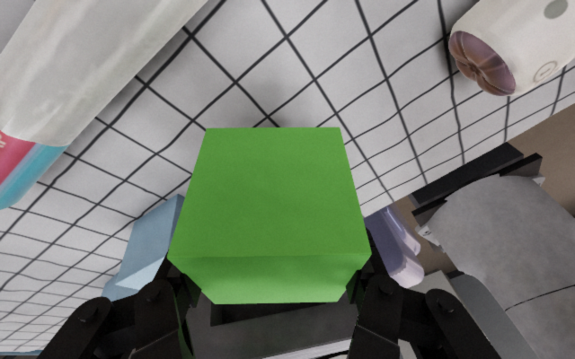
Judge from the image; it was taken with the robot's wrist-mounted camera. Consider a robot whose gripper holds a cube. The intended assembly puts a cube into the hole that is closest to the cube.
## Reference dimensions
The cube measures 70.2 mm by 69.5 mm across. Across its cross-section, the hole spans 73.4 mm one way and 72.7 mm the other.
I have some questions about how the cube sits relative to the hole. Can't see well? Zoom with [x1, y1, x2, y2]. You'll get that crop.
[130, 79, 410, 359]
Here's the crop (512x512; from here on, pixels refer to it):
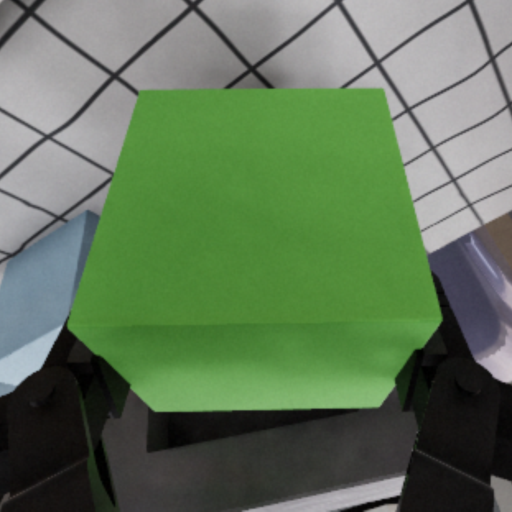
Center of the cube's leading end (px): (268, 304)
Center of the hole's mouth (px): (244, 331)
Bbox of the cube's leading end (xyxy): [154, 223, 380, 412]
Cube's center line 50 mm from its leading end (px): (263, 228)
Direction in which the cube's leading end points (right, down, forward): [-0.01, 0.63, 0.77]
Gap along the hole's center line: 21.7 mm
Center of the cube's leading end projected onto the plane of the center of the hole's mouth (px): (271, 330)
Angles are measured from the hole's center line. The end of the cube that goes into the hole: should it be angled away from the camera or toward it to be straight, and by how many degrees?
Toward the camera, 4°
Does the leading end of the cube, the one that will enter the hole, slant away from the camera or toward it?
away
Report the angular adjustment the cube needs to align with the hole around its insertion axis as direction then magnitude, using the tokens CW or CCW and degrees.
CCW 9
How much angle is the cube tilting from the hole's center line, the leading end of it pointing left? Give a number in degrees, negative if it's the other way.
0
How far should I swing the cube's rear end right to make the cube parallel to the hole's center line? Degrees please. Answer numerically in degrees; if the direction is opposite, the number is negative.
0
